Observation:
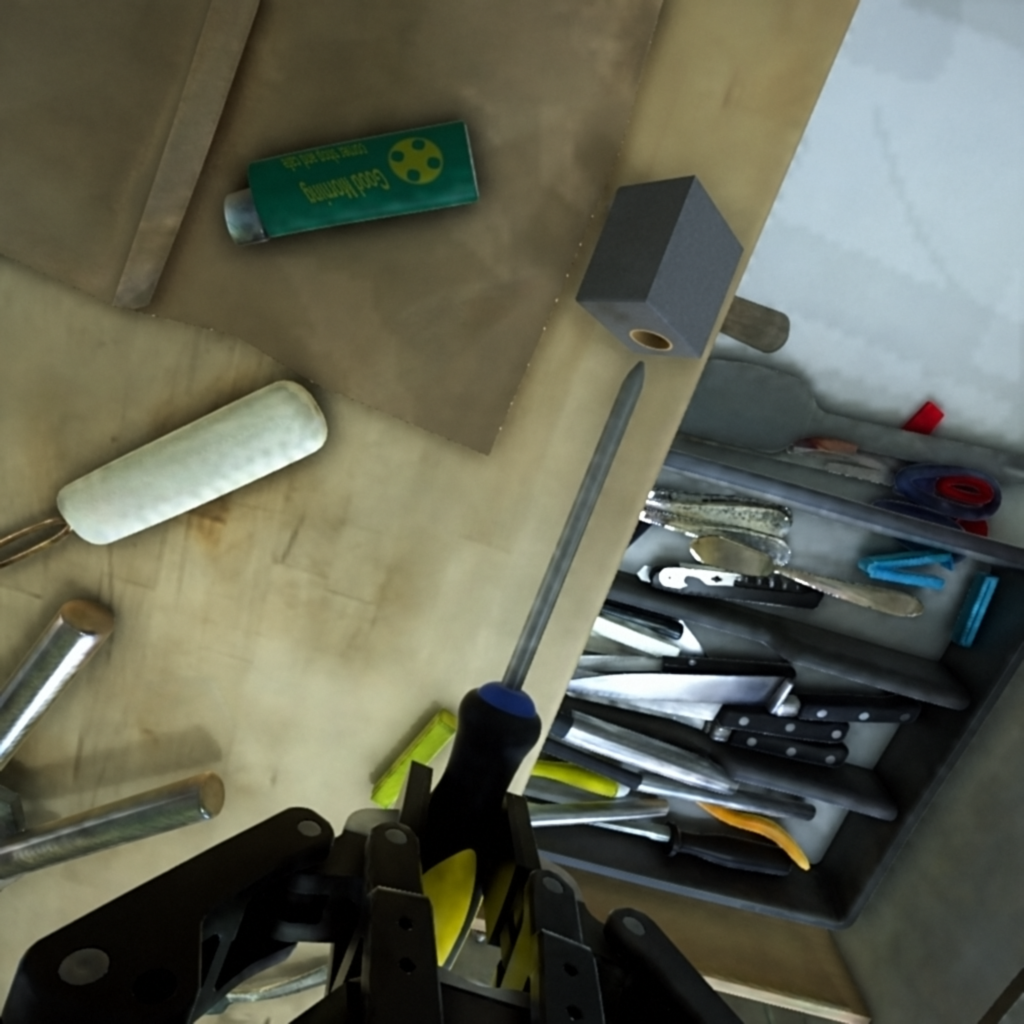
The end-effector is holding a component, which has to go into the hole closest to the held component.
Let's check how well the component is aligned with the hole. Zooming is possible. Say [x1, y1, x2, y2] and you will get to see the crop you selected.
[600, 260, 770, 430]
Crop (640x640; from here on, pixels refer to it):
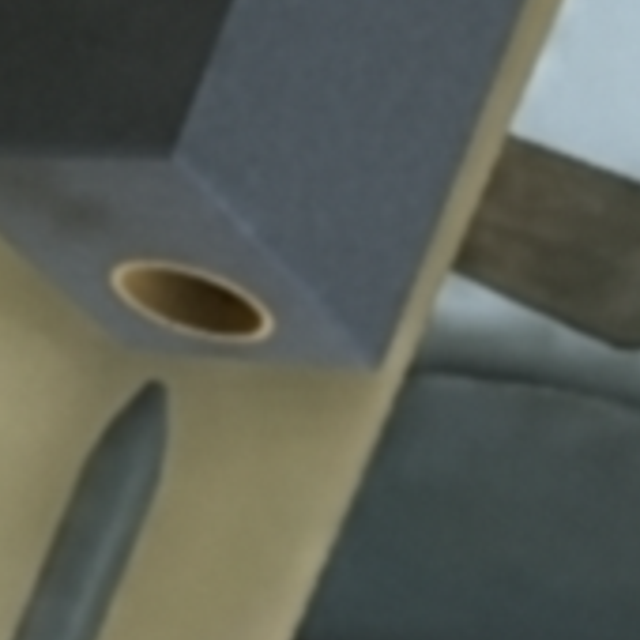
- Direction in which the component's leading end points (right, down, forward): [0.37, -0.93, 0.01]

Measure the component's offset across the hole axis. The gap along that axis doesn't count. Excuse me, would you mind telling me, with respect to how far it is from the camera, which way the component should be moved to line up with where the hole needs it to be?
Farther from the camera
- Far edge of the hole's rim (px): [181, 326]
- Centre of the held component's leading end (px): [158, 383]
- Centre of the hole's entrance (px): [191, 302]
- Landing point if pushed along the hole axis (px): [206, 262]
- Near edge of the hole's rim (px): [201, 276]
